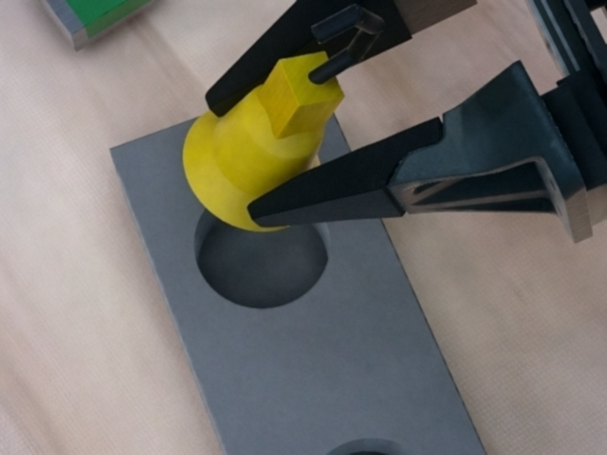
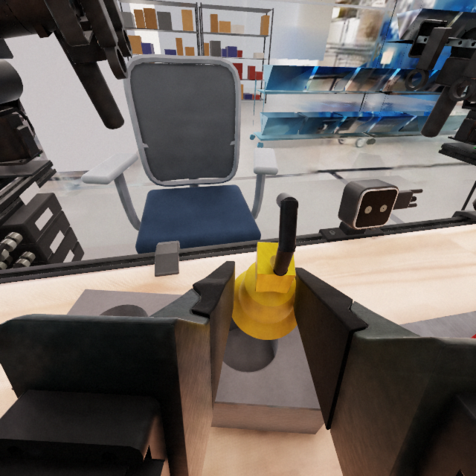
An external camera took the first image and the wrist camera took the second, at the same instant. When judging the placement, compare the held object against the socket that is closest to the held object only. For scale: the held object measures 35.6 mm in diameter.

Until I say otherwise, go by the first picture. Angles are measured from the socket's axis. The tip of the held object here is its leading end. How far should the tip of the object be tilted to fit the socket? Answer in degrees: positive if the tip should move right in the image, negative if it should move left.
+19°

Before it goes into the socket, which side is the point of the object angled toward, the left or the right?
It's angled toward the left.

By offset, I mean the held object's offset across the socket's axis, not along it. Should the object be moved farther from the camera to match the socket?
No

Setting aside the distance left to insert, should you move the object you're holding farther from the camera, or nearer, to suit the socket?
Nearer

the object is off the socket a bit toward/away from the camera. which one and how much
away, 7.2 mm

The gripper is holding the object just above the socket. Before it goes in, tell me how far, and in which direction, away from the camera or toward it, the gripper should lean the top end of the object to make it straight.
5 degrees, toward the camera

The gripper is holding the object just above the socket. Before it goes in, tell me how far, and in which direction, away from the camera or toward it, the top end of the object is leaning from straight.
5 degrees, away from the camera

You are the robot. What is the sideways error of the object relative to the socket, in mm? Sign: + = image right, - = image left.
-1.2 mm

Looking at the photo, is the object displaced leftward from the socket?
Yes
